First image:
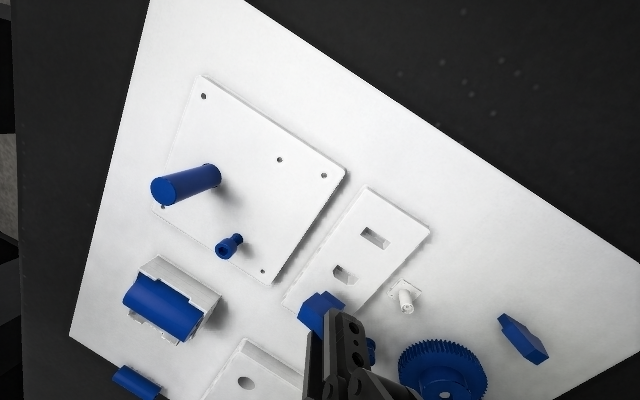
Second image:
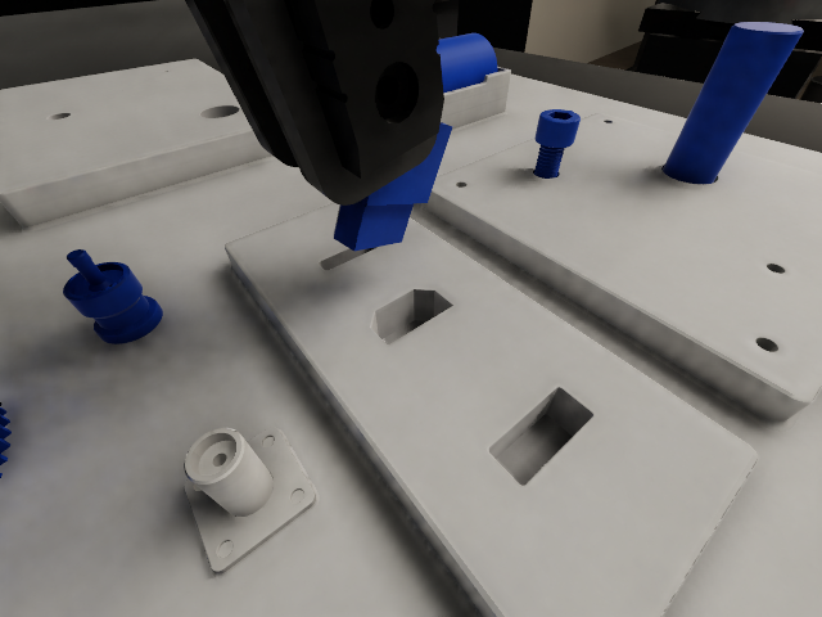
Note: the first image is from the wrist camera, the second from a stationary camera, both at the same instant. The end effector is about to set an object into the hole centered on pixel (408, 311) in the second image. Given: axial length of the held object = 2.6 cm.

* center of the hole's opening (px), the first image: (344, 276)
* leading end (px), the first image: (333, 302)
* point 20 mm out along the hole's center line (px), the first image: (341, 295)
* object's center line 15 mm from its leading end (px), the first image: (322, 312)
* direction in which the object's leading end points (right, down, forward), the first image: [0.51, -0.06, 0.86]
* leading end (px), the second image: (366, 238)
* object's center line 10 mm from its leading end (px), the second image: (378, 194)
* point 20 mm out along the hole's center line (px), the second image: (405, 237)
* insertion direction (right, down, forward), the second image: [0.02, 0.70, 0.71]
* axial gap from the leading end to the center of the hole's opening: 13 mm
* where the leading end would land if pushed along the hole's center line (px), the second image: (372, 284)
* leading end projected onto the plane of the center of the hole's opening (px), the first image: (335, 289)

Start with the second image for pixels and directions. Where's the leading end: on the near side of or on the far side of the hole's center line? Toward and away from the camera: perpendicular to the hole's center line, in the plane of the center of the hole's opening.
far side

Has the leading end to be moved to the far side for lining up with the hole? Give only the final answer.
no

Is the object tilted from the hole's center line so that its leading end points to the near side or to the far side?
near side

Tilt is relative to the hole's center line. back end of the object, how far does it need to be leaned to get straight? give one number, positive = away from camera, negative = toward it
-14°

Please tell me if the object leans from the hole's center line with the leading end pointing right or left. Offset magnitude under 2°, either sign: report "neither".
left

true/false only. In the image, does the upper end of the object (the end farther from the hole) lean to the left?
false
